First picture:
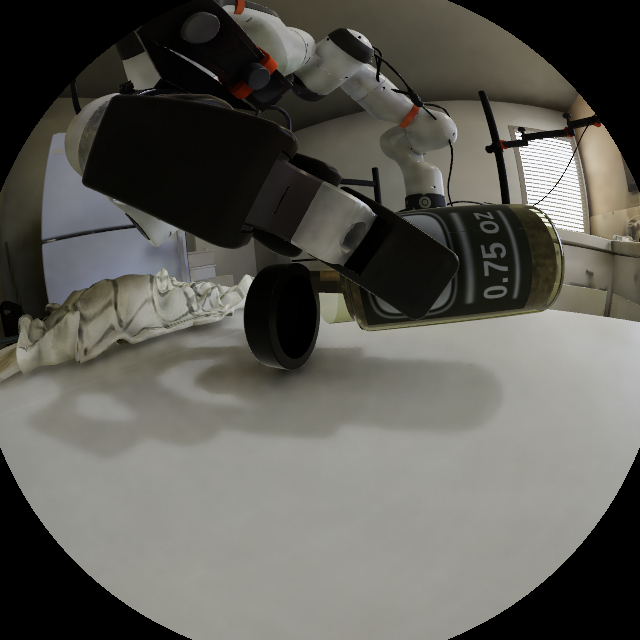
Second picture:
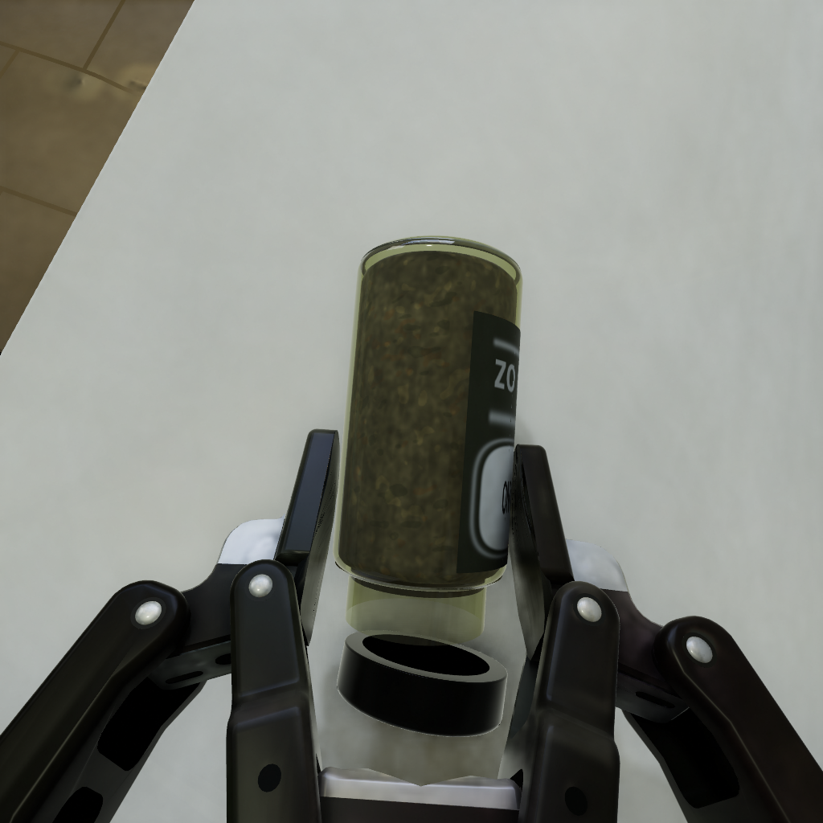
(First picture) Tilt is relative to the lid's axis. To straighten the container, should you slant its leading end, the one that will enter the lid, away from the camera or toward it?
away
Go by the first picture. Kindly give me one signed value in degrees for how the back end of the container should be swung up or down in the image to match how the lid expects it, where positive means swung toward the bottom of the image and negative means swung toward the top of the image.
+9°
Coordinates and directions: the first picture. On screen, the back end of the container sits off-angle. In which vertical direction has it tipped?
Up
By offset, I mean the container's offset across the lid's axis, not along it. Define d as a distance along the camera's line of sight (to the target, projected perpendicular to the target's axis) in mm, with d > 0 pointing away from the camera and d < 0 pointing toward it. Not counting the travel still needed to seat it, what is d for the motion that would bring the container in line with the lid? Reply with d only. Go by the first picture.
-2.3
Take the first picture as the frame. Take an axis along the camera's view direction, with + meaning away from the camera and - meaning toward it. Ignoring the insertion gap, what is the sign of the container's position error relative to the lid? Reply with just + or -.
+
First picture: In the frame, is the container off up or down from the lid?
up
